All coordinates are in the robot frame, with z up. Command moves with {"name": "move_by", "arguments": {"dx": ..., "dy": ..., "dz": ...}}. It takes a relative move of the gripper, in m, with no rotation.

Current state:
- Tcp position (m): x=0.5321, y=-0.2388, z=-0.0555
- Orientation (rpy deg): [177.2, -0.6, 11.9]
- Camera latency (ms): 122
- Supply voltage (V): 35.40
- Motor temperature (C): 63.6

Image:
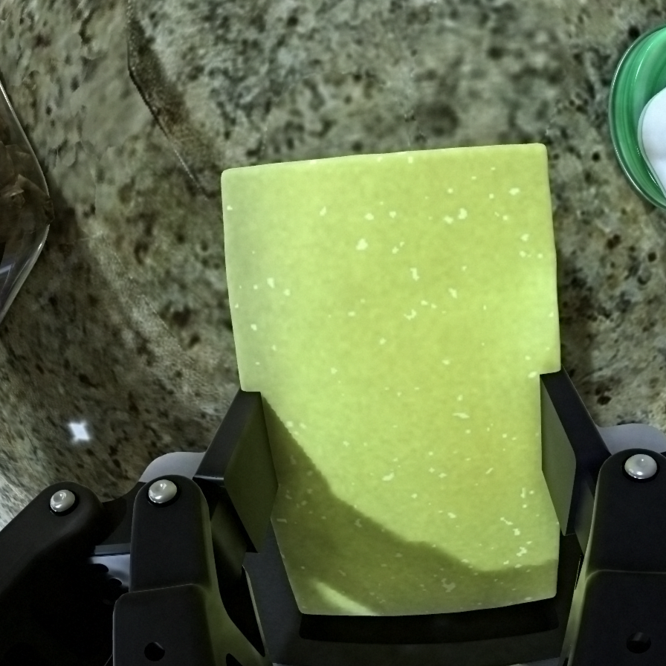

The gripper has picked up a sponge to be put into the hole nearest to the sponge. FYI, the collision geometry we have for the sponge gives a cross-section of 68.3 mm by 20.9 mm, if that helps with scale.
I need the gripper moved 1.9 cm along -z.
{"name": "move_by", "arguments": {"dx": 0.0000, "dy": 0.0000, "dz": -0.0190}}
